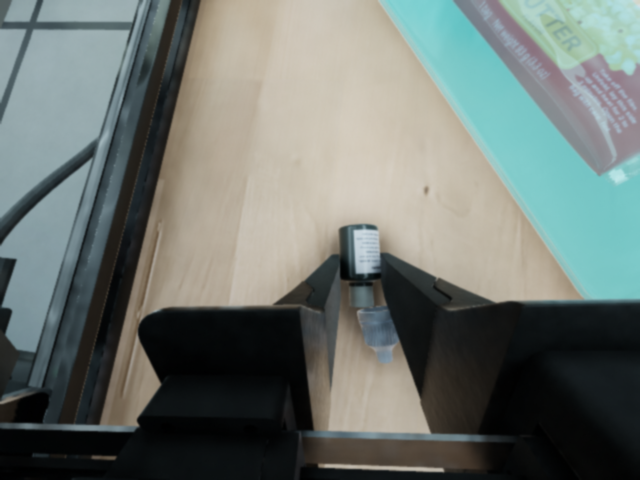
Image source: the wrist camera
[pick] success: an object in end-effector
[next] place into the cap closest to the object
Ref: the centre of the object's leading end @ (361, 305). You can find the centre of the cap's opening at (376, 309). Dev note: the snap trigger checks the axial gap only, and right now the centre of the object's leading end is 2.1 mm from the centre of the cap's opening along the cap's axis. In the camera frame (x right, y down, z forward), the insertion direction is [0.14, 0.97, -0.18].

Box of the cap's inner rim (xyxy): [359, 306, 393, 312]
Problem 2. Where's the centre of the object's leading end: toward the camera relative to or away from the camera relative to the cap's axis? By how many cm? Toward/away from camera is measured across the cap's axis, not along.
Can't tell exactly from this view: probably between 0.5 cm toward and 0.8 cm away. I'd look again from closer, or from another side.
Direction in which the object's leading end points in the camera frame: [0.03, 0.99, -0.13]
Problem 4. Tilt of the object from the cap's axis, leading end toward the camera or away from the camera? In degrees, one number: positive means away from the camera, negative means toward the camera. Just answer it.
1.9
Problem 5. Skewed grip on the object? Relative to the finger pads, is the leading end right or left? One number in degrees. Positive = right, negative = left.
0.3
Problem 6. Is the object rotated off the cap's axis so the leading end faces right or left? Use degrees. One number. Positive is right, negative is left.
-6.8
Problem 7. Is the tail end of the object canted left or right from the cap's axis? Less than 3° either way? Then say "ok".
Right
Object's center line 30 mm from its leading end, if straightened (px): (350, 241)
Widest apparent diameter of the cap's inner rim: 33 px
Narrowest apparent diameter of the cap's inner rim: 5 px
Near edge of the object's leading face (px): (361, 307)
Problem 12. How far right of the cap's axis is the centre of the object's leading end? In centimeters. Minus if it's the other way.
-0.6
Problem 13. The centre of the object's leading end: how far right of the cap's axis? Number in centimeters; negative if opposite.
-0.6
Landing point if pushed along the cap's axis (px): (362, 310)
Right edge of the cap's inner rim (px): (392, 307)
